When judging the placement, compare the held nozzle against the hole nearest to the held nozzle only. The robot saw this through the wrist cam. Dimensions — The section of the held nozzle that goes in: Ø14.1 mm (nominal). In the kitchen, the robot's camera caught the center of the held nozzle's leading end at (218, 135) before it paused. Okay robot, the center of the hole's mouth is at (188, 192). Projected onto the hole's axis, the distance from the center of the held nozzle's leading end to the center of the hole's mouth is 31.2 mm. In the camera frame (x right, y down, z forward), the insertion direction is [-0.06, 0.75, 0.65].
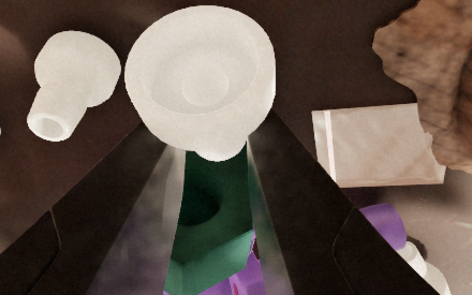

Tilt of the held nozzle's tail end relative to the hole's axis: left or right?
left
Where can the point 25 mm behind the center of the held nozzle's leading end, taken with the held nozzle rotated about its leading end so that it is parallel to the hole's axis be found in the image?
(226, 44)
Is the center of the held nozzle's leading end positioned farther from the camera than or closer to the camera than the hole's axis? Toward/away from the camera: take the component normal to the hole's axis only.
closer
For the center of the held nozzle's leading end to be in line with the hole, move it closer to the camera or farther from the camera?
farther
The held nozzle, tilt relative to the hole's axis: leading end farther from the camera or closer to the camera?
farther
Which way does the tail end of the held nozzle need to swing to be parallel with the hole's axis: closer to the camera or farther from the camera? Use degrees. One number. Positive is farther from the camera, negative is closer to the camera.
14
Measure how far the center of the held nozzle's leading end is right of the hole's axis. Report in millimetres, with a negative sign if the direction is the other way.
6.7
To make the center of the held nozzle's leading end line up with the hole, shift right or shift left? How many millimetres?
left, 6.7 mm
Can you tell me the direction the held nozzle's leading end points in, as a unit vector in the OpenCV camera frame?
[0.12, 0.57, 0.81]
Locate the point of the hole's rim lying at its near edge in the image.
(185, 226)
